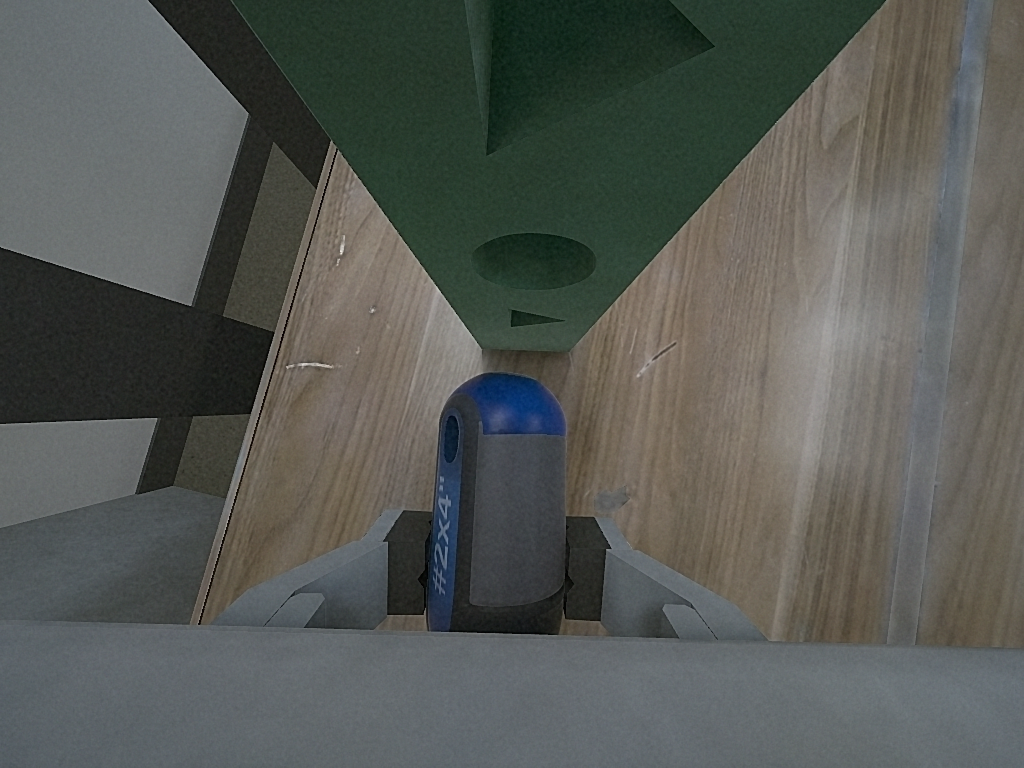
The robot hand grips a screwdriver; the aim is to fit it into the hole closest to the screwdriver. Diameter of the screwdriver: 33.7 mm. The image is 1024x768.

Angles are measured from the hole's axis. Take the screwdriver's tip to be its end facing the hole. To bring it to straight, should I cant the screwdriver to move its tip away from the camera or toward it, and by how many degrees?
Tip toward the camera, 7°

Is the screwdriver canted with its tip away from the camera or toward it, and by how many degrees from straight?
Tip away from the camera, 7°

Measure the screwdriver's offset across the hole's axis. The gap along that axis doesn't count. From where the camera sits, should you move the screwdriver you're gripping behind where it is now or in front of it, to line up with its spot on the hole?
In front

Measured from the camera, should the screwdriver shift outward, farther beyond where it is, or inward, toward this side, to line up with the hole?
Inward

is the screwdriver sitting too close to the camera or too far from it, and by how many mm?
too far from the camera, 1 mm

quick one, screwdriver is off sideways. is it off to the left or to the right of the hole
to the left

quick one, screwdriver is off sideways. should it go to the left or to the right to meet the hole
to the right

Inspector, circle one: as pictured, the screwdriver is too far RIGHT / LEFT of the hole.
Left
